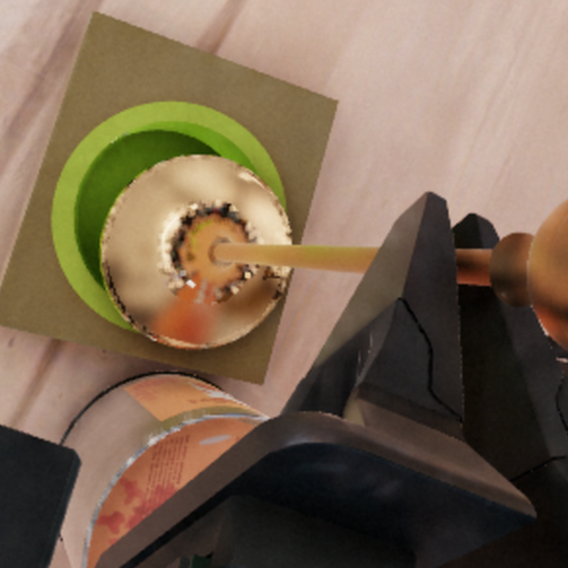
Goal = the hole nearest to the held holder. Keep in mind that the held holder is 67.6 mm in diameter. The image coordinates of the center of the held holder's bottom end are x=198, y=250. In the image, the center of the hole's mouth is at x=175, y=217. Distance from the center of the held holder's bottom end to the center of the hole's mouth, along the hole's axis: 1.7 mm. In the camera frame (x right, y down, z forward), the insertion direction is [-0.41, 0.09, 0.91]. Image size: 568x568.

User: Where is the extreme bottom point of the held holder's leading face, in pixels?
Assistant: x=196, y=348
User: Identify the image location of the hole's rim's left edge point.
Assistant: x=73, y=216
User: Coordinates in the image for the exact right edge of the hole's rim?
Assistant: x=268, y=218
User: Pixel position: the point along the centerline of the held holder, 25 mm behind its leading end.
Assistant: x=217, y=251
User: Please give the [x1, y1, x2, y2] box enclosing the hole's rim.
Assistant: [73, 121, 268, 316]
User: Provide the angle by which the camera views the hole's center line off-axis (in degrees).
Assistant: 12
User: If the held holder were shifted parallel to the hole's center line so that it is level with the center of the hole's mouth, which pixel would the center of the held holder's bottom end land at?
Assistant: x=197, y=250
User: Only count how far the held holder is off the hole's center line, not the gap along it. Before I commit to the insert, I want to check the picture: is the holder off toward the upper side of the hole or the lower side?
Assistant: It's off toward the lower side in the picture.
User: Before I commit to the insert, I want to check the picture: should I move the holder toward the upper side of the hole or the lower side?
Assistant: Move it toward the upper side in the picture.
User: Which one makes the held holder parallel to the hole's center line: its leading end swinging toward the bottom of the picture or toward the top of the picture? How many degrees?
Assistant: 1° down
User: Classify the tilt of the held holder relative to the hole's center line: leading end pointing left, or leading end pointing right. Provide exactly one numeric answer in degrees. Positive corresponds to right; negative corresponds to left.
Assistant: 0
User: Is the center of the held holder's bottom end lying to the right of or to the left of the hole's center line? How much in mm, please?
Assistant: 7.9 mm right
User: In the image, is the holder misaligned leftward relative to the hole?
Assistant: No
